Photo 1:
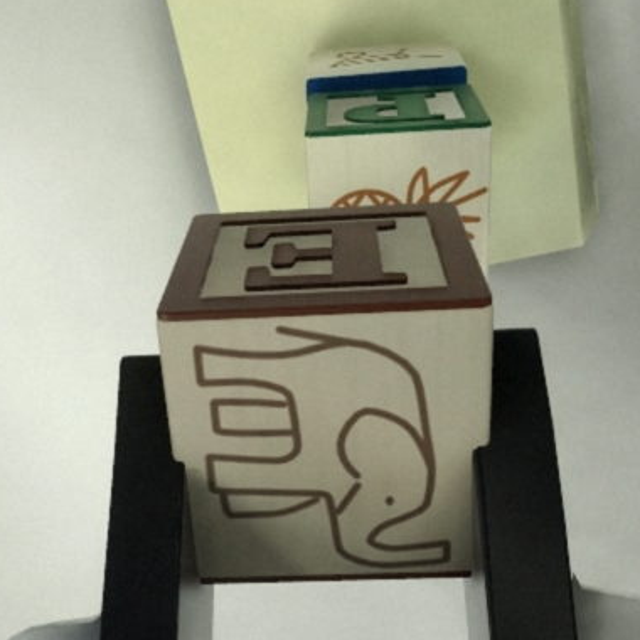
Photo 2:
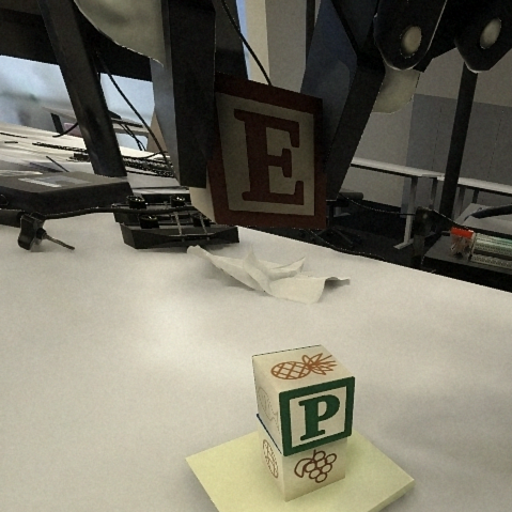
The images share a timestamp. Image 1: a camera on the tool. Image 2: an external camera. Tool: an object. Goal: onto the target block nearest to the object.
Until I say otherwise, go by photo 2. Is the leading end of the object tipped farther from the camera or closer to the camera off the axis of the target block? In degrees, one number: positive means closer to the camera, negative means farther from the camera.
1
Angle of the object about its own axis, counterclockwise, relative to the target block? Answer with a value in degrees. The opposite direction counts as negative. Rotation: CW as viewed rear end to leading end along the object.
0
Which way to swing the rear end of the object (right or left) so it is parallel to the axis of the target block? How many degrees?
0°
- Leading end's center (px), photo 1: [328, 327]
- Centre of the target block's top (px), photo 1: [399, 217]
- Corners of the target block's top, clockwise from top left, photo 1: [302, 131], [493, 120], [488, 297], [313, 305]
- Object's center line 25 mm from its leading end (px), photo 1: [329, 430]
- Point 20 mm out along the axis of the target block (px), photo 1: [406, 261]
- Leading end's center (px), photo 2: [258, 217]
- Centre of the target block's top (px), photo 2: [303, 365]
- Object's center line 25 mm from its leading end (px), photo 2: [249, 109]
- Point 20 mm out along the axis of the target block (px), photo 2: [301, 316]
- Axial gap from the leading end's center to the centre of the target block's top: 50.1 mm
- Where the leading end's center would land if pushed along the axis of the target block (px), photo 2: [271, 366]
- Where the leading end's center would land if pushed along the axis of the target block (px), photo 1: [330, 199]
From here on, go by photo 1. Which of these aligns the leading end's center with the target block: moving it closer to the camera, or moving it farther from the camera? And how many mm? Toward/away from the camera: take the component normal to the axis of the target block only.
Farther, 4.1 mm
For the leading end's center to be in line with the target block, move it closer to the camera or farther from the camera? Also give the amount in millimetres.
Farther, 4.1 mm
